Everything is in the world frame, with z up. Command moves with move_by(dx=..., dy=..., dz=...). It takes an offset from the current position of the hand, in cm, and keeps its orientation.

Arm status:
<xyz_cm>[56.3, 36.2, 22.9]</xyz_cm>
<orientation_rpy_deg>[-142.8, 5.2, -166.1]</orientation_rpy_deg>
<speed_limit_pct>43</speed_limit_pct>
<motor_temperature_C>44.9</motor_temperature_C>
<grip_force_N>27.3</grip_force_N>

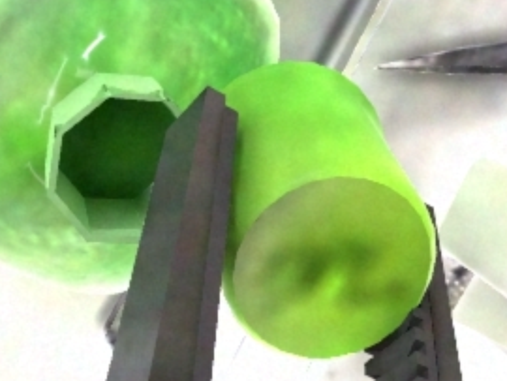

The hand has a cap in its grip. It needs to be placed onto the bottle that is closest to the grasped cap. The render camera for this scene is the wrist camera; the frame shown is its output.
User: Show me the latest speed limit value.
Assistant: 43%
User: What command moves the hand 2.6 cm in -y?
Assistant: move_by(dx=0.0, dy=-2.6, dz=0.0)
